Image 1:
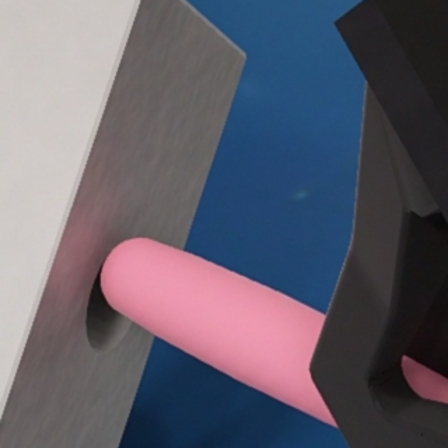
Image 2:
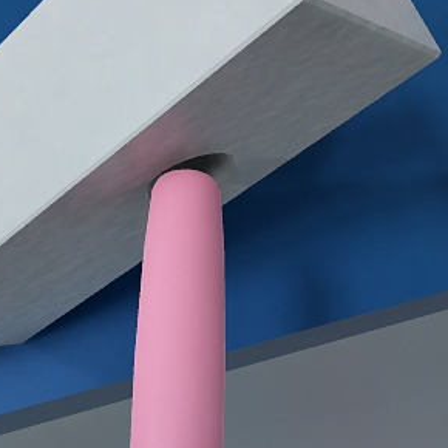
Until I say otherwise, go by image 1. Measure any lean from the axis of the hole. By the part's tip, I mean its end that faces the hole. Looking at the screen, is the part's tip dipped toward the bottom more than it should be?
No
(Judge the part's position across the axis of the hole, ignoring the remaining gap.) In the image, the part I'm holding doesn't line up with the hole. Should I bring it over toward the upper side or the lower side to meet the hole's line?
lower
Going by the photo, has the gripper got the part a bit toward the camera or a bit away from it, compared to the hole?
A bit toward the camera, 7 mm.
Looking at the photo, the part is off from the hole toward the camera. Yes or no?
Yes
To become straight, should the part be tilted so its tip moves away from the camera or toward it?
It should be tilted so its tip moves toward the camera.
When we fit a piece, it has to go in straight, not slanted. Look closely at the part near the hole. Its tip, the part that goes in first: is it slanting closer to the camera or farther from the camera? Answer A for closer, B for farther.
B
